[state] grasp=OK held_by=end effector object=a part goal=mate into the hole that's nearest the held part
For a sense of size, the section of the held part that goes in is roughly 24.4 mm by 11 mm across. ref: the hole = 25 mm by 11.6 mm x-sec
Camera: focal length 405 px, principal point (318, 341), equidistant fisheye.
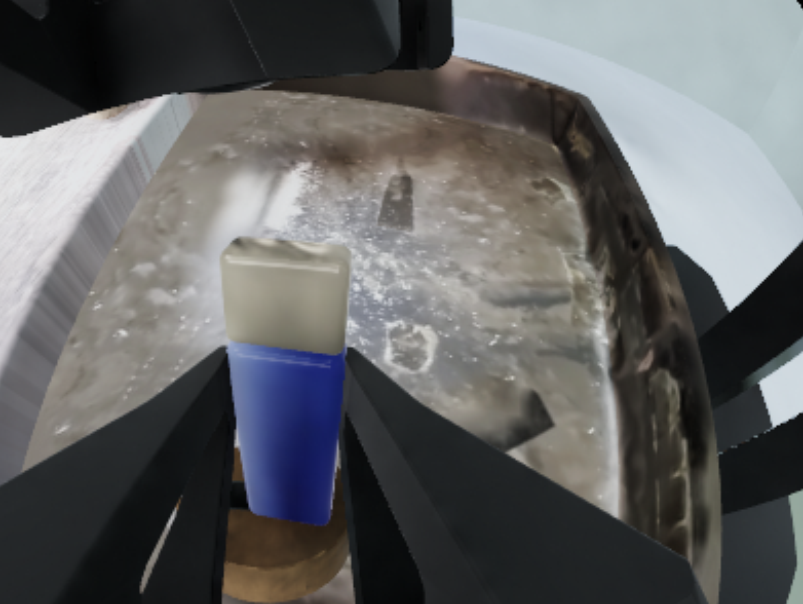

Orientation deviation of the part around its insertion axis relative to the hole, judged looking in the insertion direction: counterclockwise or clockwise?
clockwise

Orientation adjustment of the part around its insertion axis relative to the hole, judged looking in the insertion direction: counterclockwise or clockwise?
counterclockwise

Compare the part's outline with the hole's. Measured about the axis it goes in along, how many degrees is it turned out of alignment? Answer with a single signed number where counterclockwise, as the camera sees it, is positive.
-11 degrees

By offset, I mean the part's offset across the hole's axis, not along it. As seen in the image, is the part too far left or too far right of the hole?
Too far right

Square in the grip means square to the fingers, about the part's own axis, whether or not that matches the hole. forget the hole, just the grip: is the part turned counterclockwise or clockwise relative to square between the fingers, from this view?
clockwise

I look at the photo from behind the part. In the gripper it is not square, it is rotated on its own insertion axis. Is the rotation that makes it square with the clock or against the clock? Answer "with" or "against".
against

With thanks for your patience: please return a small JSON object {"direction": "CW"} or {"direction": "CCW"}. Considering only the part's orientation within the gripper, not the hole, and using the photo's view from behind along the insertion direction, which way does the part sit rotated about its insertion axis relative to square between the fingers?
{"direction": "CW"}

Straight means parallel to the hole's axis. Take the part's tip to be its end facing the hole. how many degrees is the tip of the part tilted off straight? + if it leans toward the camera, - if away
-10°

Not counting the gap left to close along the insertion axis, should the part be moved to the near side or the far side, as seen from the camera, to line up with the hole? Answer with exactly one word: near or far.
far

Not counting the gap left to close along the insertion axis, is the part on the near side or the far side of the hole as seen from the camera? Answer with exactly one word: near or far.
near

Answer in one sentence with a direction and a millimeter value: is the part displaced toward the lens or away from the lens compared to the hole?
It is displaced 7.1 mm toward the lens.
